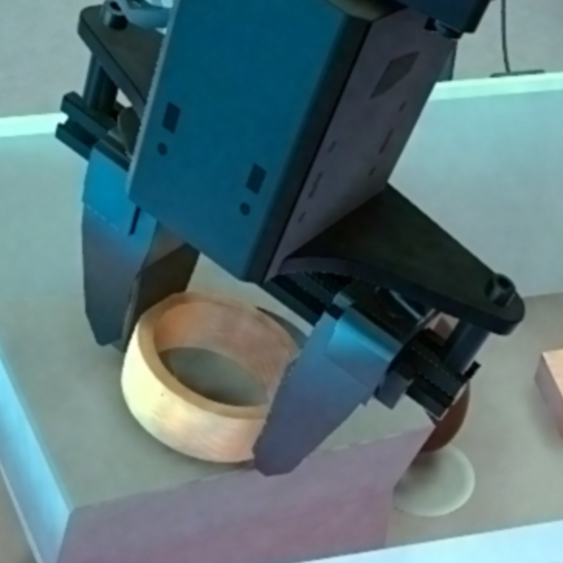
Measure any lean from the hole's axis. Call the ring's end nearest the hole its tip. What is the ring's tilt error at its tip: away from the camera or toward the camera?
The tip is off by 4° toward the camera.

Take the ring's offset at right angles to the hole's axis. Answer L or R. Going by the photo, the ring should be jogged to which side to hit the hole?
R

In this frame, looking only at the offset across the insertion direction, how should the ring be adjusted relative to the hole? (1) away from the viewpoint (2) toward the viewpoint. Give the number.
1

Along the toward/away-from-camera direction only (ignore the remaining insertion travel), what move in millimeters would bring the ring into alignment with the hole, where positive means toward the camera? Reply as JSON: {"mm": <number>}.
{"mm": -17.9}
